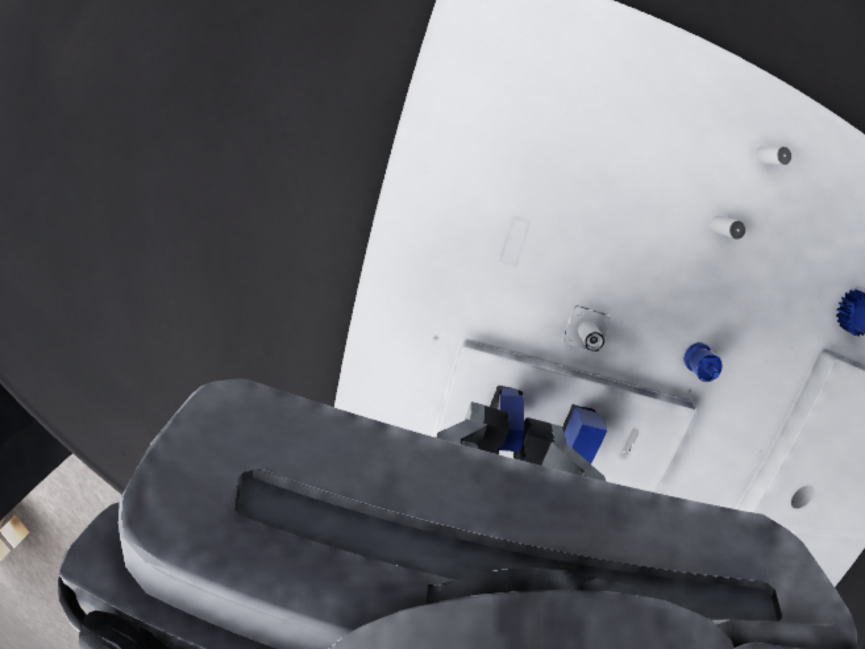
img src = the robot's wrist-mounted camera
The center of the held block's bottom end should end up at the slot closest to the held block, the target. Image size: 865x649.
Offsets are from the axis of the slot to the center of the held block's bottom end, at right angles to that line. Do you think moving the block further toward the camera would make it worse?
Yes

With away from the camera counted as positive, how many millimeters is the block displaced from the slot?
-4.7 mm

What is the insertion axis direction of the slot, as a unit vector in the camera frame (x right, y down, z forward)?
[0.02, -0.36, 0.93]

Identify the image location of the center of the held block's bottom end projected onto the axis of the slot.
(503, 418)

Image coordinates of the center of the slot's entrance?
(502, 411)

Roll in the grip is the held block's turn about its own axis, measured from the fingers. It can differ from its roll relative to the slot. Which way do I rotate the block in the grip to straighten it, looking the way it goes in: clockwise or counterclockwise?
clockwise

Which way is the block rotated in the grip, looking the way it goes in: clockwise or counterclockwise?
counterclockwise

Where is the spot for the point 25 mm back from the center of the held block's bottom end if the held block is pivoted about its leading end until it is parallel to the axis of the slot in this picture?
(511, 438)

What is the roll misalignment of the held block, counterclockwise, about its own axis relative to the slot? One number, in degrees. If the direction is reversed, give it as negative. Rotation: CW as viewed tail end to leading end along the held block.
12

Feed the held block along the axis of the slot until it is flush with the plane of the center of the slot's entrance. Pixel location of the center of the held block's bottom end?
(507, 401)

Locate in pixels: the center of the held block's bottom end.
(508, 408)

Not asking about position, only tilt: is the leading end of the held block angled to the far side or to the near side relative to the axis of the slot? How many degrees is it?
0 degrees

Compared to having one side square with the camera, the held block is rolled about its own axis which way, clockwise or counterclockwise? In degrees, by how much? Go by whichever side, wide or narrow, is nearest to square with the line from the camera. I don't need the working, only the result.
clockwise, 10 degrees

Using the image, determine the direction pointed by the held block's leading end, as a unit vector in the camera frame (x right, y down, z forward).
[0.03, -0.35, 0.94]

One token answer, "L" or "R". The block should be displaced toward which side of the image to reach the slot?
L

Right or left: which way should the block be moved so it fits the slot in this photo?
left

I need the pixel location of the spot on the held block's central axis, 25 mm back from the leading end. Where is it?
(510, 437)

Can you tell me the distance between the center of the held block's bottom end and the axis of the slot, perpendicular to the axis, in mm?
5.4 mm
